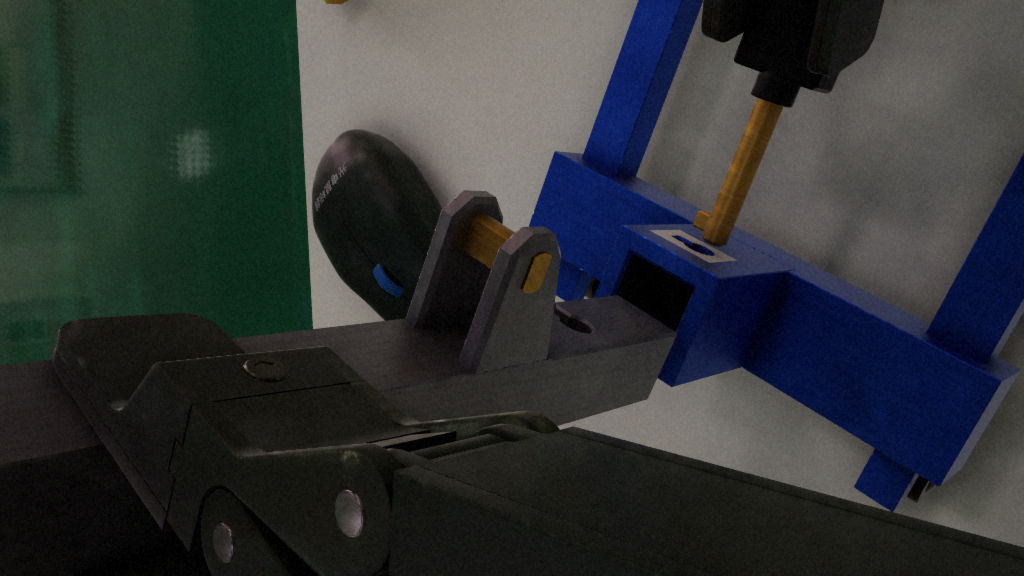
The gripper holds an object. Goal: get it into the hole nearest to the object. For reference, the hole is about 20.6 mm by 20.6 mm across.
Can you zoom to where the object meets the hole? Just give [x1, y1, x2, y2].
[480, 150, 800, 470]
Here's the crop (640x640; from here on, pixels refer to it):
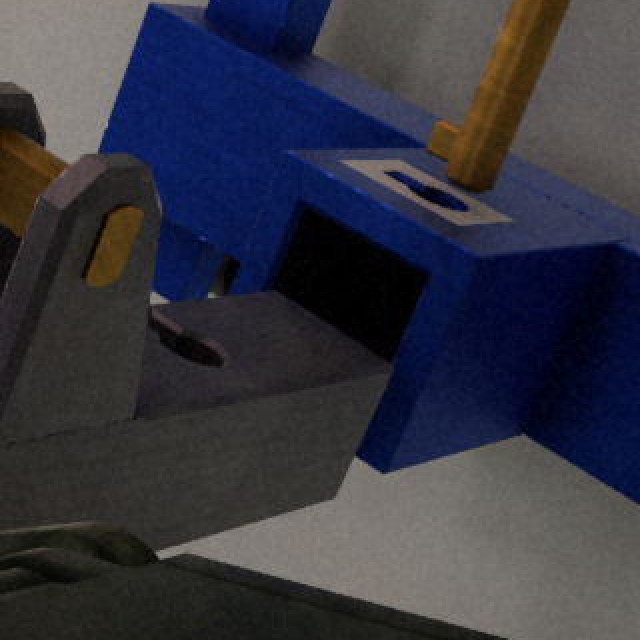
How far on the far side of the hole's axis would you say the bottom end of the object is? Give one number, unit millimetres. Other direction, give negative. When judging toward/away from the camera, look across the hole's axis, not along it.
-0.8
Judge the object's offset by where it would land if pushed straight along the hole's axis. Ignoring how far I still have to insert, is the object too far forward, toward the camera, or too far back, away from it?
It's too far forward.
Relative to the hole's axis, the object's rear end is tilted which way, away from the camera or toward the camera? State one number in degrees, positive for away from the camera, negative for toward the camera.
-1
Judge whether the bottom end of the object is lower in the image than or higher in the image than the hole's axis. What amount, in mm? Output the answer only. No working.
10.1 mm lower
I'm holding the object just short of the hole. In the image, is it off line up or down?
down
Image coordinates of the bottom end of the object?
[304, 393]
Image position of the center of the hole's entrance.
[332, 309]
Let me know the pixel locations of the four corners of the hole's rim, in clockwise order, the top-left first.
[300, 202], [428, 275], [366, 419], [244, 341]
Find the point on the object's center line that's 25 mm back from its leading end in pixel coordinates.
[188, 417]
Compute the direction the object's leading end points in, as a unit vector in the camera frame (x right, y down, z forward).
[0.64, -0.06, 0.76]
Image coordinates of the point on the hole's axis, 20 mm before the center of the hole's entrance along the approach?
[245, 322]
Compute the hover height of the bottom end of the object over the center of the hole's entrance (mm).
11.1
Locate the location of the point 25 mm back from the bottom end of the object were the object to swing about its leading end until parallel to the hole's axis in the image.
[185, 418]
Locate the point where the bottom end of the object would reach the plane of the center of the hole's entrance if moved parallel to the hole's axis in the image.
[351, 384]
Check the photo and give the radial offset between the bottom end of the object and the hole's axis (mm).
10.1
